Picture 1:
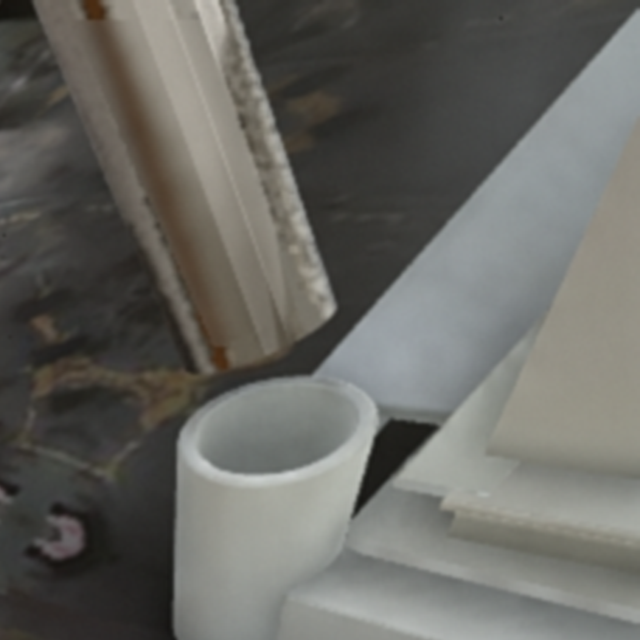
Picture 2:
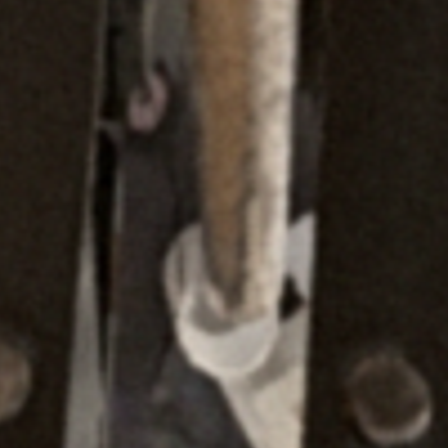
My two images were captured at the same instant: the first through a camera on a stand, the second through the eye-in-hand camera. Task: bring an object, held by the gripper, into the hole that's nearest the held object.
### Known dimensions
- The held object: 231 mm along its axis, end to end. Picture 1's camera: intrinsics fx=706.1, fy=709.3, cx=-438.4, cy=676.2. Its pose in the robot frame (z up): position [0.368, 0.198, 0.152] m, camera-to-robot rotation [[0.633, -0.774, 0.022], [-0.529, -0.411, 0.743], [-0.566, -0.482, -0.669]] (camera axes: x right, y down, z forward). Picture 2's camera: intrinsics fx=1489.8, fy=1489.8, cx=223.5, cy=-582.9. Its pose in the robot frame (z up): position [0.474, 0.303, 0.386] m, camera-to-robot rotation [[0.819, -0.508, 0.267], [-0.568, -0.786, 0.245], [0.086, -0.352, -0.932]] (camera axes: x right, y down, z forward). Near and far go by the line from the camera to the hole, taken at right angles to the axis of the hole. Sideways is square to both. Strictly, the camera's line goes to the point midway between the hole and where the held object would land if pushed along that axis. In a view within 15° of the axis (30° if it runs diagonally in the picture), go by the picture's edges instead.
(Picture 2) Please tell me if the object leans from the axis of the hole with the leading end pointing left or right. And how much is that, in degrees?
right, 5 degrees
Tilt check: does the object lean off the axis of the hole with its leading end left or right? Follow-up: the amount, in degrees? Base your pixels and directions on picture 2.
right, 5 degrees
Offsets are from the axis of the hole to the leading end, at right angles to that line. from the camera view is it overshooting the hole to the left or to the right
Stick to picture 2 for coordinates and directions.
to the right
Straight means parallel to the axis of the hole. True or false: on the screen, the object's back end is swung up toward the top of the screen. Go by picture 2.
True
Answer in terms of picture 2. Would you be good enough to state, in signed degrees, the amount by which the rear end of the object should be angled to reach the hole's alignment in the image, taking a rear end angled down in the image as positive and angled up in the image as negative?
+26°
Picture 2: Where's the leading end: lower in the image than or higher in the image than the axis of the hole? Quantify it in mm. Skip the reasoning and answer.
higher, 8.5 mm
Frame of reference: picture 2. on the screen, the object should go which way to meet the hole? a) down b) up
a
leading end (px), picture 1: (255, 338)
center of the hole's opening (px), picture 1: (272, 428)
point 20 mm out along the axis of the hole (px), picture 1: (289, 312)
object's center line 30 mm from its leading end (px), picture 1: (178, 132)
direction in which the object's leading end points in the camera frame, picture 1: [0.61, 0.74, 0.28]
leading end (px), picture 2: (243, 279)
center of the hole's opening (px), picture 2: (227, 319)
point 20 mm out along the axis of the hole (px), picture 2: (237, 341)
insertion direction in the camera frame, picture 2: [-0.09, 0.35, 0.93]
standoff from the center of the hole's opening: 9.2 mm
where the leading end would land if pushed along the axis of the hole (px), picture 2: (238, 270)
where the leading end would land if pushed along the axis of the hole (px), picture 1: (250, 388)
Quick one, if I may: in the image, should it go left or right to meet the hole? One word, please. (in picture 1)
right
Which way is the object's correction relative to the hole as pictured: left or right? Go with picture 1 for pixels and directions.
Right
